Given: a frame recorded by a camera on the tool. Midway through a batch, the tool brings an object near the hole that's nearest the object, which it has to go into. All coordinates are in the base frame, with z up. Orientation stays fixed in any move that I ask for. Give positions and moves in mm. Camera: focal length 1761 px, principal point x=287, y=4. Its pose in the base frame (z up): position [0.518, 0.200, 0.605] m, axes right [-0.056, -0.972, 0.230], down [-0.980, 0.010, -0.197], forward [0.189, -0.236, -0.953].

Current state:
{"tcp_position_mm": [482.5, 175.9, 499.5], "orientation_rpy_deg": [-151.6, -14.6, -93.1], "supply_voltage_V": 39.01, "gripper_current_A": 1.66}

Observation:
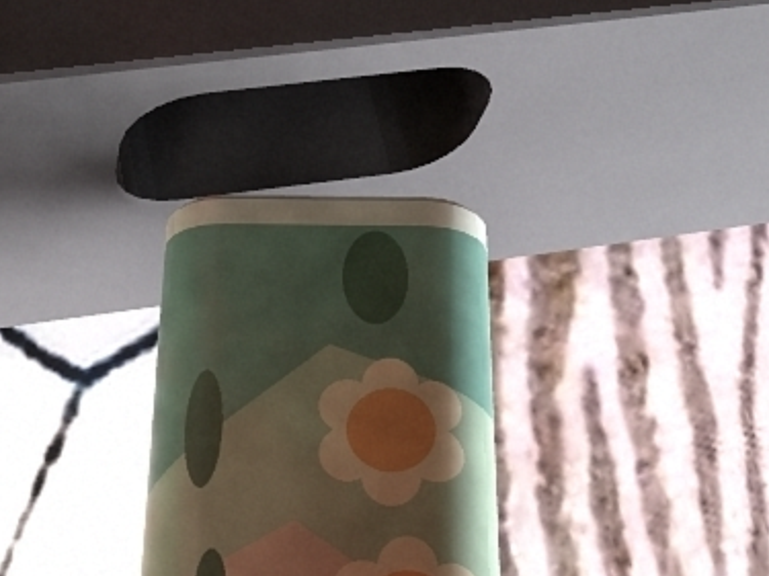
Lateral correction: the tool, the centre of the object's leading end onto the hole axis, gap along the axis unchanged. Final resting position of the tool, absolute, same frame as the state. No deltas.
[482.6, 175.9, 499.6]
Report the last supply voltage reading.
39.01 V
